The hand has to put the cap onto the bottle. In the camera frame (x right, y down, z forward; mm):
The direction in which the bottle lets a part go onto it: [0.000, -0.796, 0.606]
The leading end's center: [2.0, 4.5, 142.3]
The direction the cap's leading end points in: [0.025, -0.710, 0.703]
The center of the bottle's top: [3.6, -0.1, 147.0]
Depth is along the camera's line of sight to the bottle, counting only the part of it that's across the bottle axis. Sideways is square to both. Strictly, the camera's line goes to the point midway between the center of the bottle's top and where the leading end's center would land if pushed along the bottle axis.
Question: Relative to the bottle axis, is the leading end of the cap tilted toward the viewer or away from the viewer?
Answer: Away
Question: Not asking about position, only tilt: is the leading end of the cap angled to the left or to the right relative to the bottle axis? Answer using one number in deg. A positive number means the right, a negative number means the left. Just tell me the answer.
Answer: +1
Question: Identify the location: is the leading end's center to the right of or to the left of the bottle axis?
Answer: Left
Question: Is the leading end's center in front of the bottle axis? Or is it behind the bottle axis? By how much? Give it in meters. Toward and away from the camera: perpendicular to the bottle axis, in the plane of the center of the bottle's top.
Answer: In front, 0.0010 m
